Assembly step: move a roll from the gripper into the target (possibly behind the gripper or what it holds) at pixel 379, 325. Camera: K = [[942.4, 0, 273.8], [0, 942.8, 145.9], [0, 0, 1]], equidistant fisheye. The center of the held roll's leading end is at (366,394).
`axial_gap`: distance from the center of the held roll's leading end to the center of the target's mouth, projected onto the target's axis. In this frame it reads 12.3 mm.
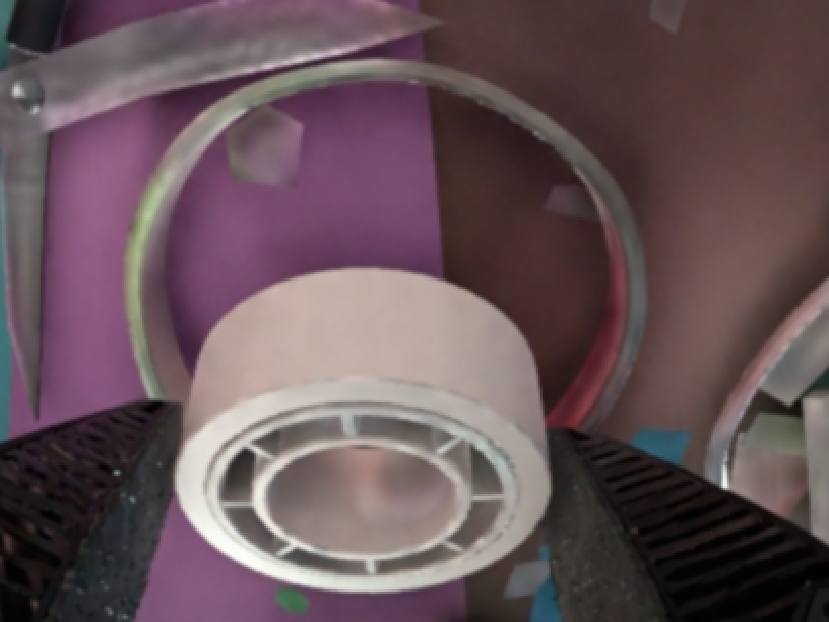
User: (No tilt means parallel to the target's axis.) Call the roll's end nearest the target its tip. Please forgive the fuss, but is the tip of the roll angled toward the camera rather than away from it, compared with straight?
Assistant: Yes

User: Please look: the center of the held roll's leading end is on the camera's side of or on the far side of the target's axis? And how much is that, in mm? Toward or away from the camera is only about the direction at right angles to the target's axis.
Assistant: Far side, 5.8 mm

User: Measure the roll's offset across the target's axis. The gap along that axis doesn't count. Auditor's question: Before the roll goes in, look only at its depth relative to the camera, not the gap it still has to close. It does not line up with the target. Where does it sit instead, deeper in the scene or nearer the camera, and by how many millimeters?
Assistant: Deeper in the scene, 5.8 mm

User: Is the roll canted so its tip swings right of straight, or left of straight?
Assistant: Left

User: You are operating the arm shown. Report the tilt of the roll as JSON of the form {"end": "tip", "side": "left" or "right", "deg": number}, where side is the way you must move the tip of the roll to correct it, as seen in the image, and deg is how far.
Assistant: {"end": "tip", "side": "right", "deg": 6}

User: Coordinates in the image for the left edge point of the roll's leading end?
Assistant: (196,376)

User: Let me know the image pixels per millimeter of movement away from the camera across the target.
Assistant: 5.5

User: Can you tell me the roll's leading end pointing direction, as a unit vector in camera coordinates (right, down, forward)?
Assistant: [0.10, -0.56, 0.82]

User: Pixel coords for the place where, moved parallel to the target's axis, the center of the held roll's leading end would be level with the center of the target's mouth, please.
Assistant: (373,356)
